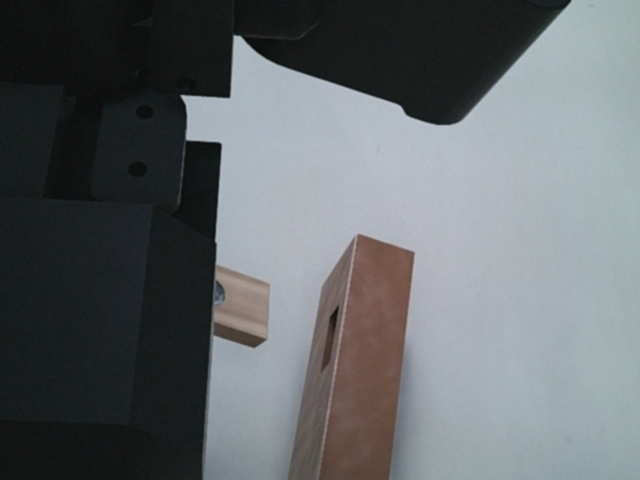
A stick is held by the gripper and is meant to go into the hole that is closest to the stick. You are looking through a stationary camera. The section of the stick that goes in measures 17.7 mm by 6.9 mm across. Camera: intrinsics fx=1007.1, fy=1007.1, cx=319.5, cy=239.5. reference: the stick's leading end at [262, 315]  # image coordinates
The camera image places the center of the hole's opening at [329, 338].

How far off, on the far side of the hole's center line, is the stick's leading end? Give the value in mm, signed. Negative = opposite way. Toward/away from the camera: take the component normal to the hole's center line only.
-1.9
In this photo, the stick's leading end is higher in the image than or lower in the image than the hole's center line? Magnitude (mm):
0.6 mm higher
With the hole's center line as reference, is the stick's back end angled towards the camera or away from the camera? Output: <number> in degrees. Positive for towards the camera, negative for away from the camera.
19.3
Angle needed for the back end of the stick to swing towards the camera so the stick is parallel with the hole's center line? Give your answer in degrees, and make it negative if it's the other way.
-19.3
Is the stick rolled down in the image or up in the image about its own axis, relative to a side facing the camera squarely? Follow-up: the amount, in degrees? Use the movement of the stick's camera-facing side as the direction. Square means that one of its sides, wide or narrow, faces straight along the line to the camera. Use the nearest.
31.8° up
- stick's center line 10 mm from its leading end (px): [231, 305]
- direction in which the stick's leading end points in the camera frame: [0.81, 0.32, 0.49]
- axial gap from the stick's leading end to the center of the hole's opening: 20.5 mm
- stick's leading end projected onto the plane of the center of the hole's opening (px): [331, 337]
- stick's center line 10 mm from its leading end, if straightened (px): [228, 305]
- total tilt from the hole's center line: 19.3°
